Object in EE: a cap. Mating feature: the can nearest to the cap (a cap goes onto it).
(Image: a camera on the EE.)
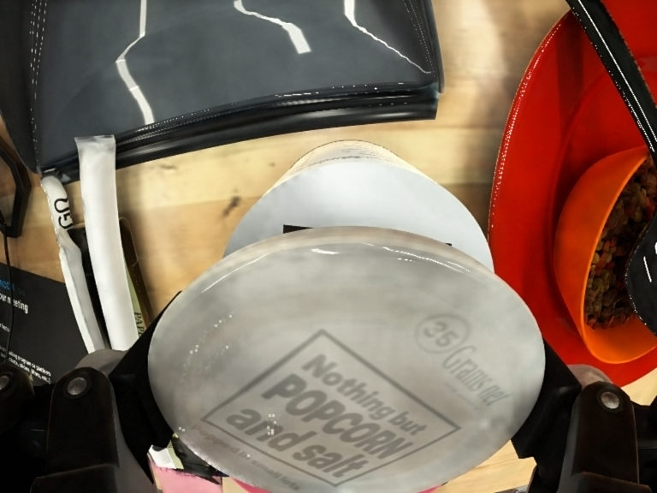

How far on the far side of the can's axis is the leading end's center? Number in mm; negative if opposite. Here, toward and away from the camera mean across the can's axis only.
7
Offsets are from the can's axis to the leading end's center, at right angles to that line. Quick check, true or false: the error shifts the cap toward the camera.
False
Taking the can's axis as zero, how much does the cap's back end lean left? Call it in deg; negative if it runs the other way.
0
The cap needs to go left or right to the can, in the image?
Right
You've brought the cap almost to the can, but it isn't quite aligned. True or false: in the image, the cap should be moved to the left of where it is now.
False
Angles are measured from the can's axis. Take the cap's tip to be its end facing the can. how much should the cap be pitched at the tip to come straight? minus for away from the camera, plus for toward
-5°
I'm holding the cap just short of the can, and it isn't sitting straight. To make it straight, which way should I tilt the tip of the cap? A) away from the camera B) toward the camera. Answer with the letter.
A
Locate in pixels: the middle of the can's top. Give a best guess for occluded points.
[357, 310]
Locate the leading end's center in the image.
[345, 402]
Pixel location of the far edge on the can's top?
[358, 409]
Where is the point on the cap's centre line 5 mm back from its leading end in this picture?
[345, 421]
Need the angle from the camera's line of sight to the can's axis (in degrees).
31
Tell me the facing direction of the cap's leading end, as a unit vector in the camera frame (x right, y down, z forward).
[0.04, -0.43, 0.90]
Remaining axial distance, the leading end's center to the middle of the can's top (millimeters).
26 mm
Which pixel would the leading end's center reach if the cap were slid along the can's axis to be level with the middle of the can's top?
[346, 331]
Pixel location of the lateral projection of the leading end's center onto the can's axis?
[361, 378]
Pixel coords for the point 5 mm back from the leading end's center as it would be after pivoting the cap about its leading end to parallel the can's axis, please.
[345, 420]
